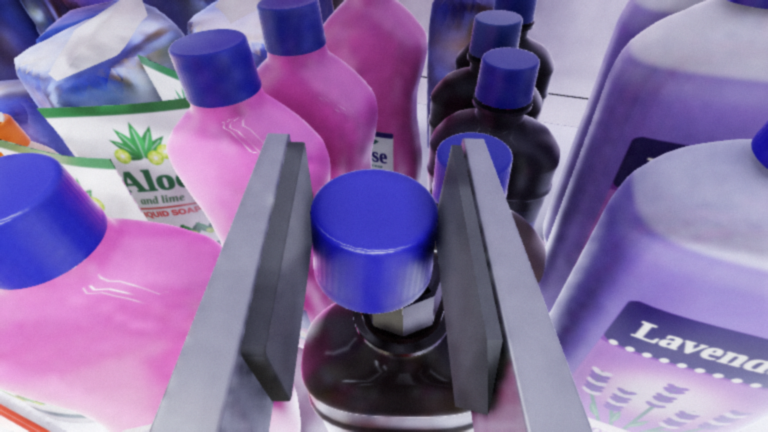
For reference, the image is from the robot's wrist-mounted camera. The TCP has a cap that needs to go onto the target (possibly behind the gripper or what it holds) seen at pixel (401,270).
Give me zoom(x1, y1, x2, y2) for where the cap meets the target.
zoom(270, 160, 500, 390)
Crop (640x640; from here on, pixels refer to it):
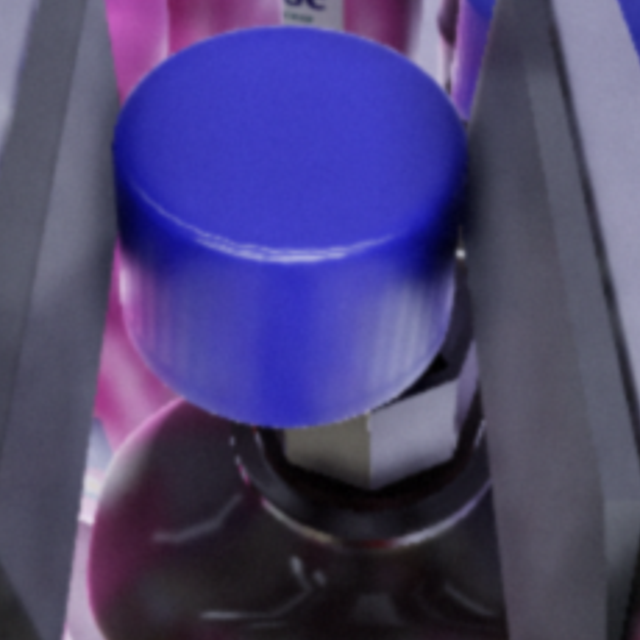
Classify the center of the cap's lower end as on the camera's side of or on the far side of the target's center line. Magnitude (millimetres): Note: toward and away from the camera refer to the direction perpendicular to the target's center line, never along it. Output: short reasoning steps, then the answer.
Leading end at (287, 287), target at (365, 307)
Gap along the axis ≈ 10.4 mm
Pushed straight on, it lands at (294, 356)
Its miss has a component of 45.3 px towards the camera
Scale that way ≈ 8.57 px/mm
Offset = 45.3 / 8.57 = 5.3 mm
Answer: camera's side, 5.3 mm
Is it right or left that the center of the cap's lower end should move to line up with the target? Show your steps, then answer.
Leading end at (287, 287), target at (365, 307)
Gap along the axis ≈ 10.4 mm
Pushed straight on, it lands at (294, 356)
Its miss has a component of 74.4 px left
Scale that way ≈ 10.45 px/mm
Offset = 74.4 / 10.45 = 7.1 mm
Answer: right
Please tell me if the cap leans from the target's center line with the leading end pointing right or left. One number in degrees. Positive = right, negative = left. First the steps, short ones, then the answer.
Leading end at (287, 287)
10 mm back along its center line: (289, 208)
If it were straight, that would be at (279, 210)
The difference has a component of 10.0 px right
At about 12.39 px/mm, that's 10.0 / 12.39 = 0.8 mm
Its back end leans asin(0.8 / 10) = 5° that way, so its leading end points left
Answer: -5
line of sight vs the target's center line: 37°
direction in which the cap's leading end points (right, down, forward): [-0.04, 0.73, 0.68]
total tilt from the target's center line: 5°
